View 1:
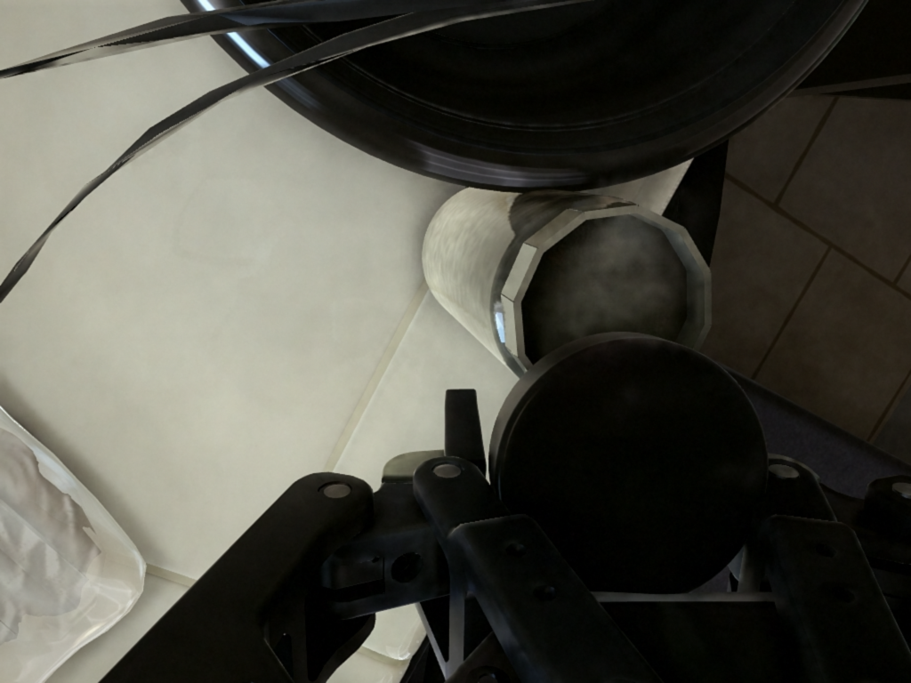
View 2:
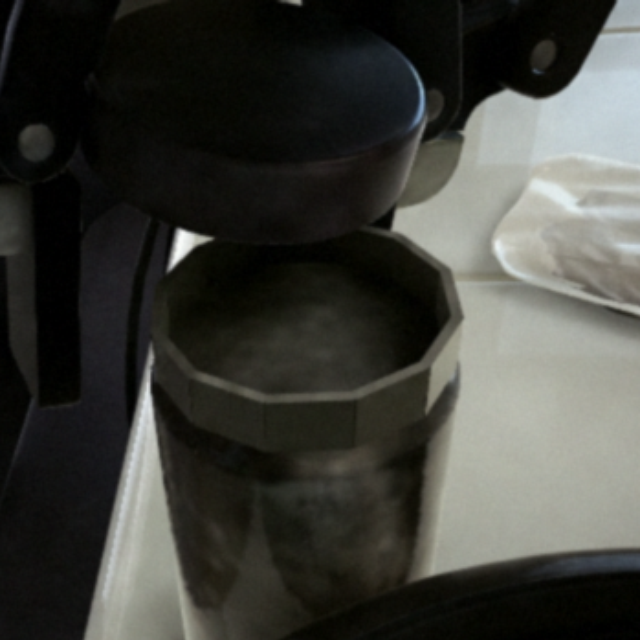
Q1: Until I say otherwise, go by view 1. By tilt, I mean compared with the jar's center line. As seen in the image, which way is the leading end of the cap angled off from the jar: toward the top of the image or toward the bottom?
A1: bottom
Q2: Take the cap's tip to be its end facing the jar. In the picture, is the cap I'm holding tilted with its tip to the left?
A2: No
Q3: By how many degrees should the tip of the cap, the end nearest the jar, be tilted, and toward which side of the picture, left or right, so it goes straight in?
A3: 9° to the left
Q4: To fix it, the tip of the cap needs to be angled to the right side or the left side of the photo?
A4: It needs to be angled to the left side.
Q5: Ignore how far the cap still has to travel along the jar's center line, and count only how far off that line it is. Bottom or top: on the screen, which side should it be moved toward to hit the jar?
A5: top
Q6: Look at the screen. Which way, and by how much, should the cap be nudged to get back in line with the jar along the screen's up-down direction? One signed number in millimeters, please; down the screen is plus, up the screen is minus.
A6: -23.6 mm
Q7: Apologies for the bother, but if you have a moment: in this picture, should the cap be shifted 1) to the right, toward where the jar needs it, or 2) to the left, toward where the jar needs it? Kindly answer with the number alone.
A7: 1
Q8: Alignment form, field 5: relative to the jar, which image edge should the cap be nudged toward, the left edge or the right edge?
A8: Right edge
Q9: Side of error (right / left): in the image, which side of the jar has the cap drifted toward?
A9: Left
